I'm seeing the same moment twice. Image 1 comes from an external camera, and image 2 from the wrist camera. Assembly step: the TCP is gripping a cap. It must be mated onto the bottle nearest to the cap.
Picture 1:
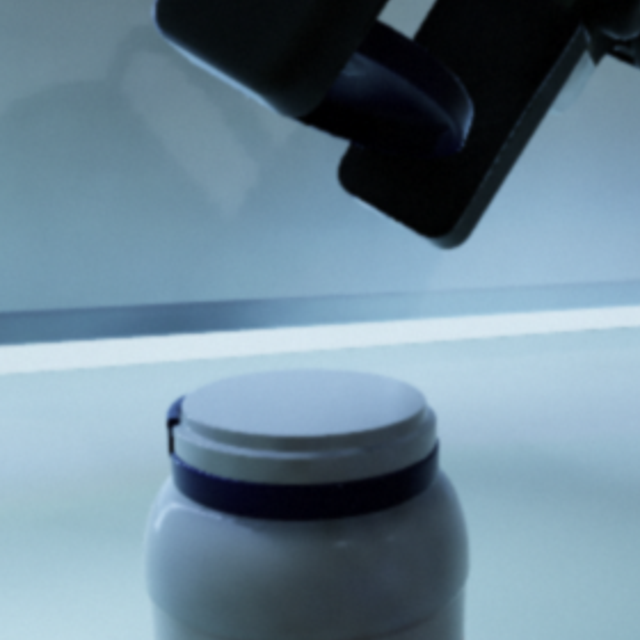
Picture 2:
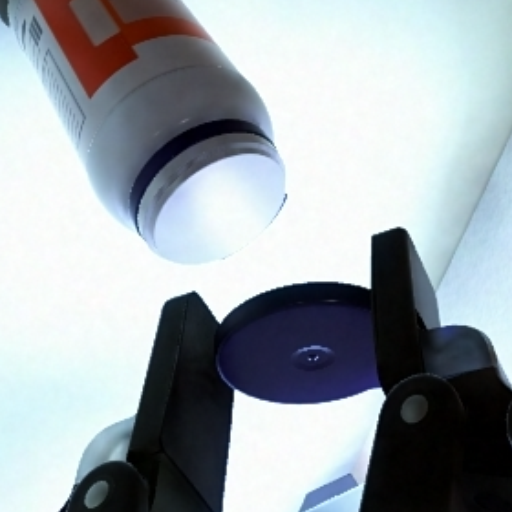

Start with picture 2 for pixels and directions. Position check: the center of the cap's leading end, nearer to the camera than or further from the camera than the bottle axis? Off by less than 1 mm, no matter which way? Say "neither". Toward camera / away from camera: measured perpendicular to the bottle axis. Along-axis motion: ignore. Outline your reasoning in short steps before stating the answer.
Picture 2: leading end at (313, 337), bottle at (223, 212)
Picture 1: leading end at (316, 91), bottle at (305, 397)
Let g be the gap along the axis, d the offset away from picture 2's camera, and s the offset to the right in picture 2
s ≈ 1.6 mm
In picture 2 it looks 30.7 mm out along the axis: 0.79 g + 0.61 d = 30.7
In picture 1 it looks 2.0 mm across the axis (right is positive): -0.77 d - 0.63 s = 2.0
Solving: g = 41.9 mm, d = -3.9 mm
=> nearer
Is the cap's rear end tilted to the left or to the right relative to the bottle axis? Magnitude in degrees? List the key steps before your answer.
Leading end at (313, 337)
10 mm back along its center line: (317, 384)
If it were straight, that would be at (340, 377)
The difference has a component of 23.2 px to the left
At about 5.35 px/mm, that's 23.2 / 5.35 = 4.3 mm
Its rear end leans asin(4.3 / 10) = 25° that way, so its leading end points to the right
=> 25° left
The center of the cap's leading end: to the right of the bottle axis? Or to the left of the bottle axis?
right
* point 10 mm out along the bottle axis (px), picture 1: (304, 329)
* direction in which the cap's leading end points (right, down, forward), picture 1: [-0.34, 0.94, -0.02]
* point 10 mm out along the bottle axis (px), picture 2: (242, 241)
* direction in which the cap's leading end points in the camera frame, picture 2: [-0.07, -0.64, 0.76]
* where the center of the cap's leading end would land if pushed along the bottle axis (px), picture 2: (223, 199)
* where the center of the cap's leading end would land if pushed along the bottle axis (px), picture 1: (320, 404)
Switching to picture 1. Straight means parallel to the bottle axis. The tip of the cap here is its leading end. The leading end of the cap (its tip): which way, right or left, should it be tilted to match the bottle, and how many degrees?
Right, 21°
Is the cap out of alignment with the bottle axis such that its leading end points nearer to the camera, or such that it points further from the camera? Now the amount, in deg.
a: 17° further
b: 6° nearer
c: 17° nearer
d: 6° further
c
